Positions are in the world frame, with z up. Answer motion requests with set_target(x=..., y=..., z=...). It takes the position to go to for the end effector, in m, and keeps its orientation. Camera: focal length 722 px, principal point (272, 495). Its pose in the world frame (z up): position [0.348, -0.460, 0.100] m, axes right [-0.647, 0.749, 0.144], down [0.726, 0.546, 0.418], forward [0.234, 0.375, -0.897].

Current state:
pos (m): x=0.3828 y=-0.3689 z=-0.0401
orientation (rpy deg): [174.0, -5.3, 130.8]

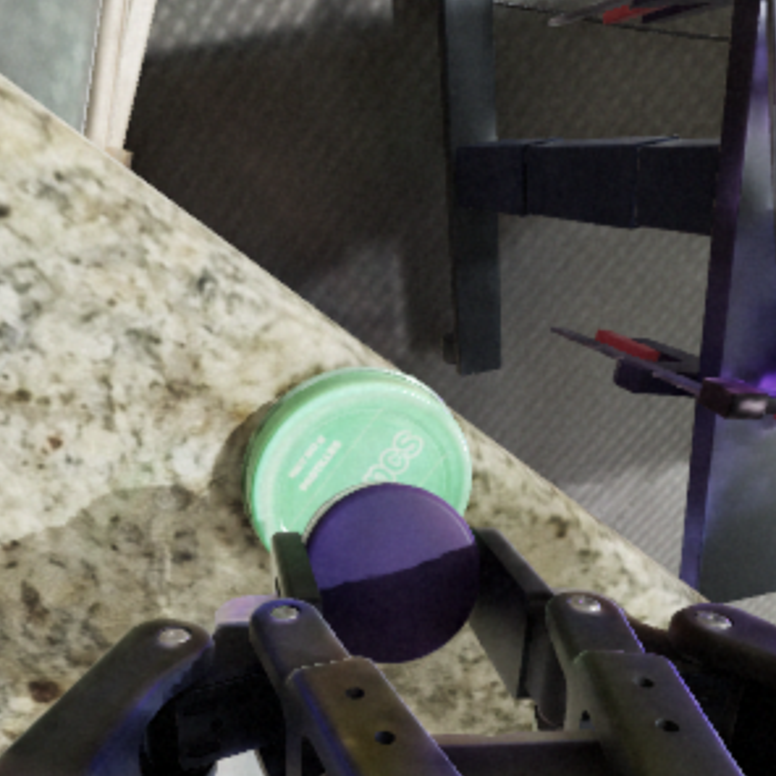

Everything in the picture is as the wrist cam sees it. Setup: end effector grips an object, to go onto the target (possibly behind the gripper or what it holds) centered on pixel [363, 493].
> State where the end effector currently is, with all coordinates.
x=0.3828 y=-0.3689 z=-0.0401

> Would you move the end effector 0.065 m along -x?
set_target(x=0.3178, y=-0.3689, z=-0.0401)

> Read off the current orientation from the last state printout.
[174.0, -5.3, 130.8]

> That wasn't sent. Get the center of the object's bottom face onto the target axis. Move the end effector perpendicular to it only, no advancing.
set_target(x=0.3805, y=-0.3577, z=-0.0401)
